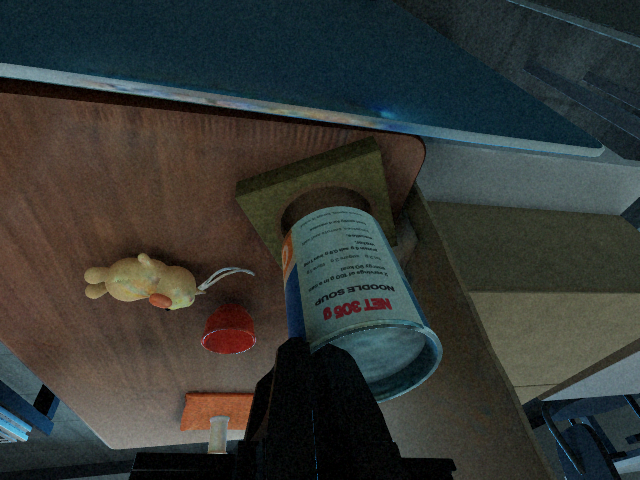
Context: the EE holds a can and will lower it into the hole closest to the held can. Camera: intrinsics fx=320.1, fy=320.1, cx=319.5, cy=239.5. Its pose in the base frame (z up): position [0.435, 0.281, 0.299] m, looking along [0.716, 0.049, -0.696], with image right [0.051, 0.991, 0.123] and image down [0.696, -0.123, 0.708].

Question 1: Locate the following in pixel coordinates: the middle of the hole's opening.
[327, 224]
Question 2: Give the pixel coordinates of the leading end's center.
[333, 249]
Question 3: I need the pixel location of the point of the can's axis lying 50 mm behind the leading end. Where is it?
[352, 316]
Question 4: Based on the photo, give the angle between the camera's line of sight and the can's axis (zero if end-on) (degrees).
42.1°
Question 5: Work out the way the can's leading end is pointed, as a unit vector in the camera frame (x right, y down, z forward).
[-0.15, -0.62, 0.77]
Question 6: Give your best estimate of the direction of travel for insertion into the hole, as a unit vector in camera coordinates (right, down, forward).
[-0.12, -0.71, 0.70]
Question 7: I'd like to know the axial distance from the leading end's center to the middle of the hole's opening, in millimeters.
28.6 mm
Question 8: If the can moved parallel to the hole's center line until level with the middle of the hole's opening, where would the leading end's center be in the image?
[326, 218]
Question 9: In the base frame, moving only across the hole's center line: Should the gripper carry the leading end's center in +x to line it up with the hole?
yes
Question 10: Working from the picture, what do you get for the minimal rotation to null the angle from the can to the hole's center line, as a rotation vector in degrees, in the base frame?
[2, 6, 0]
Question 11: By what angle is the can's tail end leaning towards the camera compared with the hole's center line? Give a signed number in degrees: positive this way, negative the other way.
6.0
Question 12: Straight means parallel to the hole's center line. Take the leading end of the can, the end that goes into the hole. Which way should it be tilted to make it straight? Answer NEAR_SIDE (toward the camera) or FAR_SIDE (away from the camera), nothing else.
NEAR_SIDE
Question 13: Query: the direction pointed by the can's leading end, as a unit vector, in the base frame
[0.11, -0.03, -0.99]
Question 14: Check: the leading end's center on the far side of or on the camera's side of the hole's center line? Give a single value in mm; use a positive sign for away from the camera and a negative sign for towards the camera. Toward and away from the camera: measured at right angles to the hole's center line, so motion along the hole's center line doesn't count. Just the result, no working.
-5.7
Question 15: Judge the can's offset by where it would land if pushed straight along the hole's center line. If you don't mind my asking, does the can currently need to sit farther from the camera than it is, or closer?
farther
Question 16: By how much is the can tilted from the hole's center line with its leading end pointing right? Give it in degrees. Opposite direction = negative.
-2.5
